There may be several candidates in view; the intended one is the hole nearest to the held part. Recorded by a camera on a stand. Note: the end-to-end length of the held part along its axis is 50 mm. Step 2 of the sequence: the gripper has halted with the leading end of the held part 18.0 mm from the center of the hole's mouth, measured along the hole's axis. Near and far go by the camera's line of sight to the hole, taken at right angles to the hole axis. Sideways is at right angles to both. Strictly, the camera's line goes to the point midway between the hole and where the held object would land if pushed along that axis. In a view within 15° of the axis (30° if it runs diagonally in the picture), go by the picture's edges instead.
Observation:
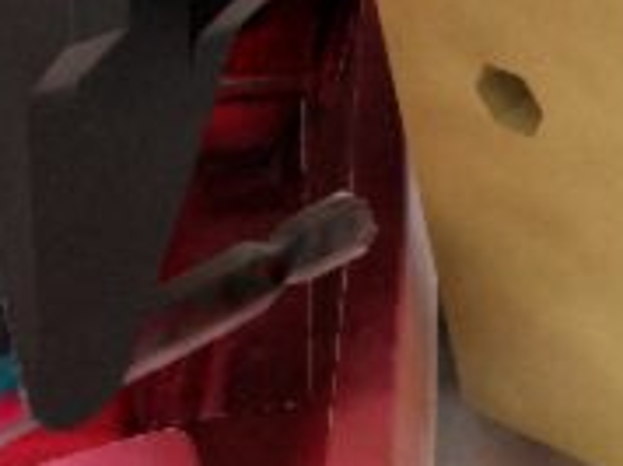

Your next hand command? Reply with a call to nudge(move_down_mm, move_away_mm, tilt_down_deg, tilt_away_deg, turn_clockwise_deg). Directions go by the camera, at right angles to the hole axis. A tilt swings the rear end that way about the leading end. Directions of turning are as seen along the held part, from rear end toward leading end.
nudge(0.4, 0.3, 10, 9, 0)
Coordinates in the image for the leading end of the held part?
[358, 219]
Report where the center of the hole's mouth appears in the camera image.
[509, 101]
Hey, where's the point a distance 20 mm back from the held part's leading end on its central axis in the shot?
[162, 318]
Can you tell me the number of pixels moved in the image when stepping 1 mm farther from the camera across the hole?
7.1
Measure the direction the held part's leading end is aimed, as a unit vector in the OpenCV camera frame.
[0.72, -0.31, 0.62]
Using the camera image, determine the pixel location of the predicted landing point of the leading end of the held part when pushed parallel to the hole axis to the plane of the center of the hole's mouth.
[508, 96]
